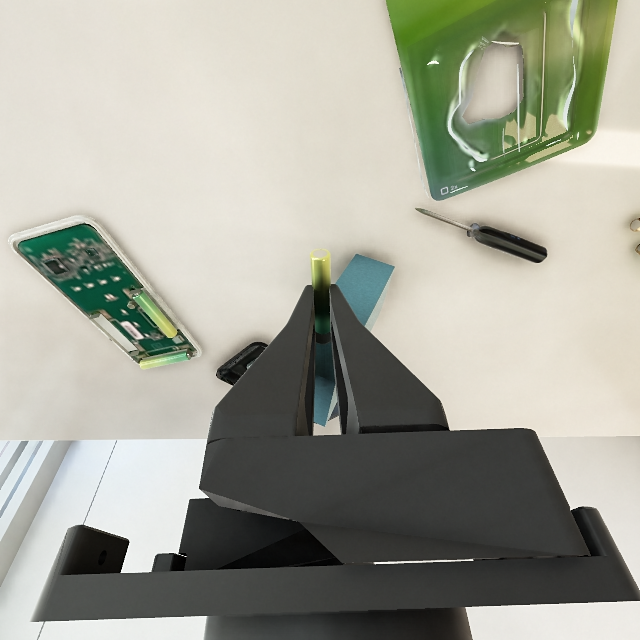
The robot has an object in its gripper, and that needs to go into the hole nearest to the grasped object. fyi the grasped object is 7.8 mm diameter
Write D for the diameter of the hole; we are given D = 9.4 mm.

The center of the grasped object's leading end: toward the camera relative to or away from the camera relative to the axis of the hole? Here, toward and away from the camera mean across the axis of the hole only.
away

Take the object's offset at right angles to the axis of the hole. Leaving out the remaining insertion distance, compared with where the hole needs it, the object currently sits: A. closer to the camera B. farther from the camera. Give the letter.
B

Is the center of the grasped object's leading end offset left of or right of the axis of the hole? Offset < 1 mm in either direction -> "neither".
neither

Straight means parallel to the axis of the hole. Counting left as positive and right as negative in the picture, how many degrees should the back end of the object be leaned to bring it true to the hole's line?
-8°
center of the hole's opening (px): (321, 335)
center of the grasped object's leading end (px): (322, 329)
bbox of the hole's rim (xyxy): [311, 328, 331, 343]
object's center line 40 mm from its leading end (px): (320, 256)
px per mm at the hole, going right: 2.2
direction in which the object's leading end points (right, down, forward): [0.03, 0.72, 0.70]
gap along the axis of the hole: 1.7 mm
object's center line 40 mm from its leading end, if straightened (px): (334, 257)
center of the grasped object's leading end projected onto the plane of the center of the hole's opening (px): (322, 332)
